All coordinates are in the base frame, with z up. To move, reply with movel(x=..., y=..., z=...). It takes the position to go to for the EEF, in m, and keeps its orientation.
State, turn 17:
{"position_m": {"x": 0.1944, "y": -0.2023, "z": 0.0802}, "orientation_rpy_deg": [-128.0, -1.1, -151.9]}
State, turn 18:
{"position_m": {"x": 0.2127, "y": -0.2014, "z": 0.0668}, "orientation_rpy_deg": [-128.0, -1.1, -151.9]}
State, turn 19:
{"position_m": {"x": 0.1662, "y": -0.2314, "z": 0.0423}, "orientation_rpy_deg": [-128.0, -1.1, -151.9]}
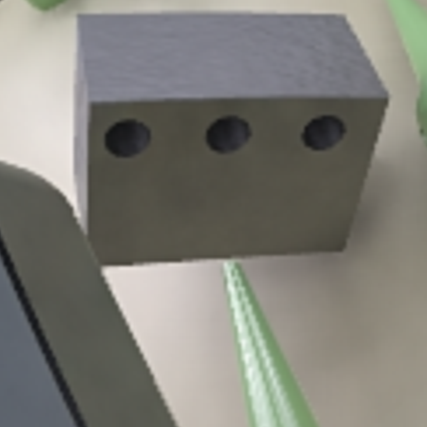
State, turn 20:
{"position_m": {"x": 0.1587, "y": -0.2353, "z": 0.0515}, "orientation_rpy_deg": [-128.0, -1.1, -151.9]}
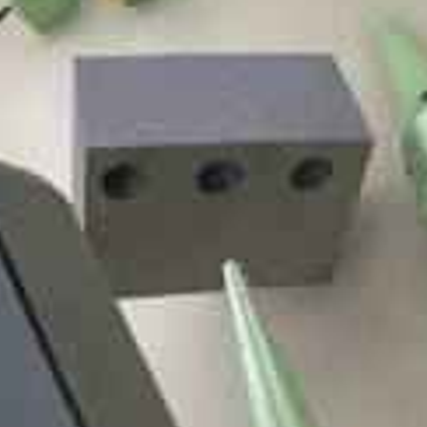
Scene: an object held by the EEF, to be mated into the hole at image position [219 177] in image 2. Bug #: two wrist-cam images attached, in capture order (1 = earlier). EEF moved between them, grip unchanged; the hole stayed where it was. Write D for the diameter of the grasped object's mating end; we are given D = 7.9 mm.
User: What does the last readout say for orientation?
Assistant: [-128.0, -1.1, -151.9]
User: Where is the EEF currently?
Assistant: {"x": 0.1587, "y": -0.2353, "z": 0.0515}
